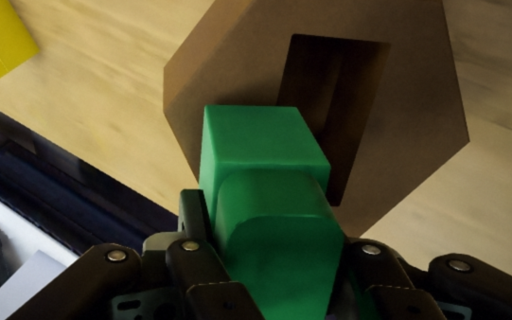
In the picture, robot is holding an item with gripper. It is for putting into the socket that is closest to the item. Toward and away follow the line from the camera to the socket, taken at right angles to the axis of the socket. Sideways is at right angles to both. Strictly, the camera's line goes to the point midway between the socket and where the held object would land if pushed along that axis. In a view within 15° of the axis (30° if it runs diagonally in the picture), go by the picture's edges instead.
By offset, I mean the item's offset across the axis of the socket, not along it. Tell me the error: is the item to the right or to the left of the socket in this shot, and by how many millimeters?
To the left, 32 millimeters

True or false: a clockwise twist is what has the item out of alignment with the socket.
False

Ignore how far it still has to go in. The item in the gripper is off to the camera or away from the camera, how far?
Away from the camera, 9 mm.
